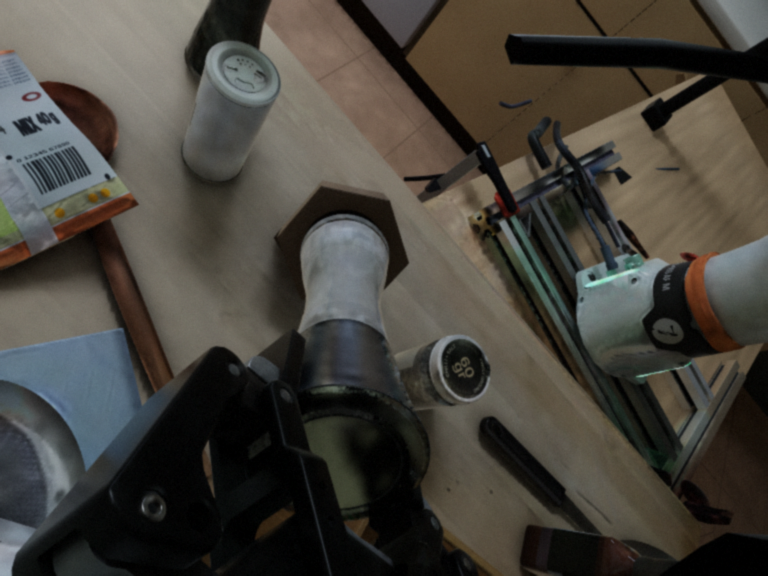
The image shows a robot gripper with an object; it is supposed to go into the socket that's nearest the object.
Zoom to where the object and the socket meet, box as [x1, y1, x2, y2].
[170, 160, 510, 500]
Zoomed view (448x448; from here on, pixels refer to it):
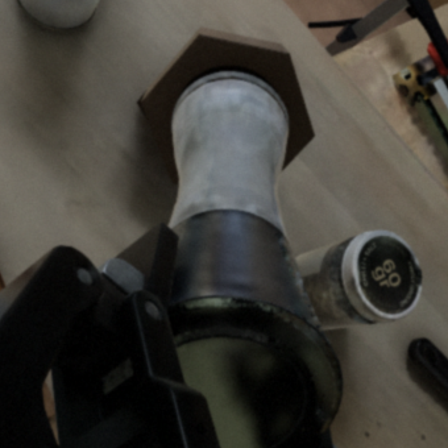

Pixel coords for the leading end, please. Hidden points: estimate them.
[230, 127]

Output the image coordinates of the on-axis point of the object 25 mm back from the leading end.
[230, 146]

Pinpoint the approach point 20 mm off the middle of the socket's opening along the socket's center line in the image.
[230, 128]

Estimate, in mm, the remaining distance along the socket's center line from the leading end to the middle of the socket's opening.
Hard to tell from nearly end-on: probably 8 to 45 mm. A side view would help.

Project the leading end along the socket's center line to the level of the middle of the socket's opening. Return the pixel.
[229, 115]

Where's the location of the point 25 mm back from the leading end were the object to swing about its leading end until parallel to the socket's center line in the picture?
[232, 140]

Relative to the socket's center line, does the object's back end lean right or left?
left

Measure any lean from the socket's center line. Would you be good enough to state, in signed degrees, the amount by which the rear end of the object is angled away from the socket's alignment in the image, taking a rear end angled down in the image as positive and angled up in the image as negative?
+8°

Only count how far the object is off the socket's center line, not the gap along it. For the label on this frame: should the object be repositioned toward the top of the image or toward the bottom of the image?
Bottom

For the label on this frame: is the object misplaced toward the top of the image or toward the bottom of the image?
Top
